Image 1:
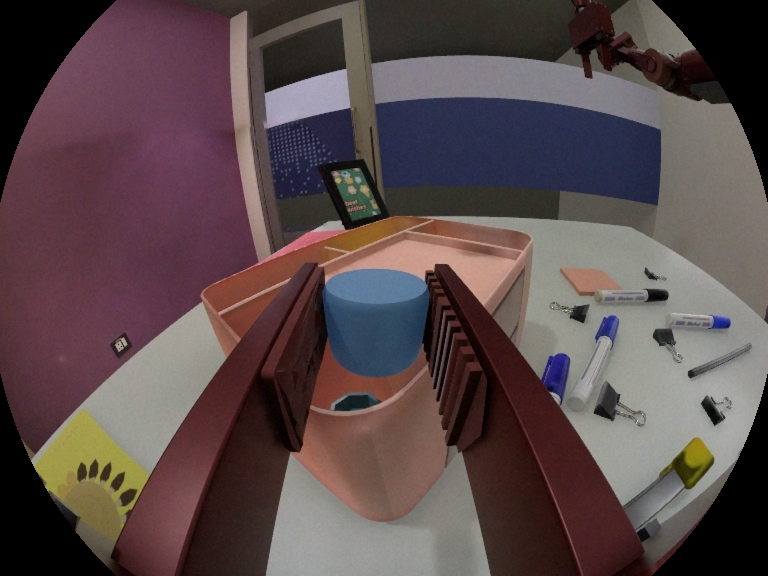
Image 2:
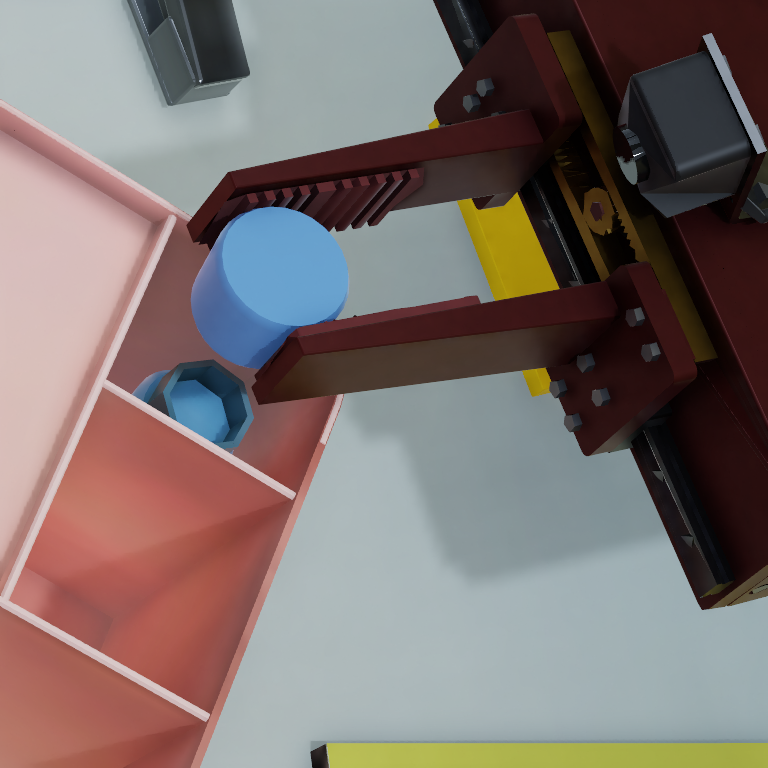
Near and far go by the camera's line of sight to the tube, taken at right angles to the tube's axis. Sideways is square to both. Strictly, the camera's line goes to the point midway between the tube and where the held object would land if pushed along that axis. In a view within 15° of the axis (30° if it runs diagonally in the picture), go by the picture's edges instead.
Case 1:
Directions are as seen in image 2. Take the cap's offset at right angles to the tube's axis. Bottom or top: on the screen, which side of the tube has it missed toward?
top
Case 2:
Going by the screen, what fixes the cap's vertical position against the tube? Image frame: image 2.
Bring it lower
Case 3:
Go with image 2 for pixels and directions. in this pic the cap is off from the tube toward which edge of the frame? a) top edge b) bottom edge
a
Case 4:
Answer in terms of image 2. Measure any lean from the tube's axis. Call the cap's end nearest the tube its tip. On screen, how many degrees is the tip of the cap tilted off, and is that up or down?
8°, down
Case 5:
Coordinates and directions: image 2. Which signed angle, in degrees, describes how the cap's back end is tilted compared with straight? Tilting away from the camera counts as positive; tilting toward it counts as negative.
-2°
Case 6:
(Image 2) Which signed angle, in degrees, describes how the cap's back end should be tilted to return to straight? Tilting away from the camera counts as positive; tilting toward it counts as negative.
+2°
